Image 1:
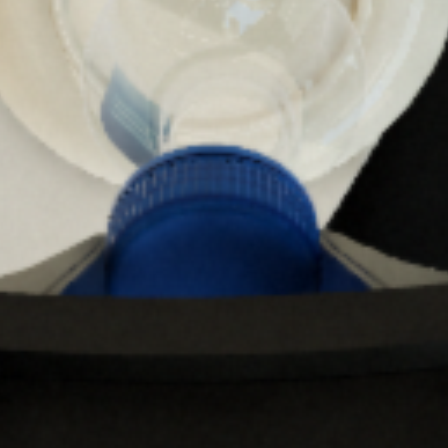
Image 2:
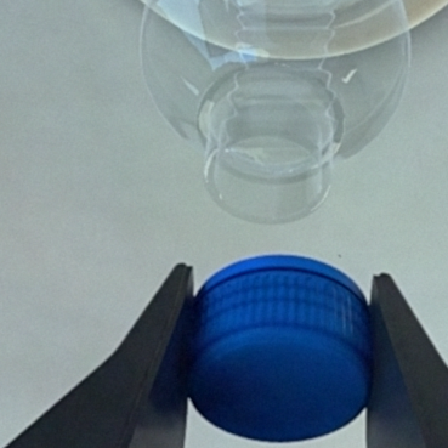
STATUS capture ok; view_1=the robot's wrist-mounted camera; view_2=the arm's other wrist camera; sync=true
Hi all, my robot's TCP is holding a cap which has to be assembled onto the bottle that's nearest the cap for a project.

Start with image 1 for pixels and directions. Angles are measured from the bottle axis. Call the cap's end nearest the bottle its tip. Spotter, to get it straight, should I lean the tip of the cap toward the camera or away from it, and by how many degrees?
Away from the camera, 6.0°

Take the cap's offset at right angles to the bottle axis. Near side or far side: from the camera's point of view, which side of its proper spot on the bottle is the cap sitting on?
Near side

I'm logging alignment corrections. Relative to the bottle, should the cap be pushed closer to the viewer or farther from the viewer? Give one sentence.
It should be pushed farther from the viewer.

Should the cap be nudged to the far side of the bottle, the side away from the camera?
Yes

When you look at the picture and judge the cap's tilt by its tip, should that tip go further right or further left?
The tip should go further left.

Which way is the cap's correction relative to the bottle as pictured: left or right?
Right
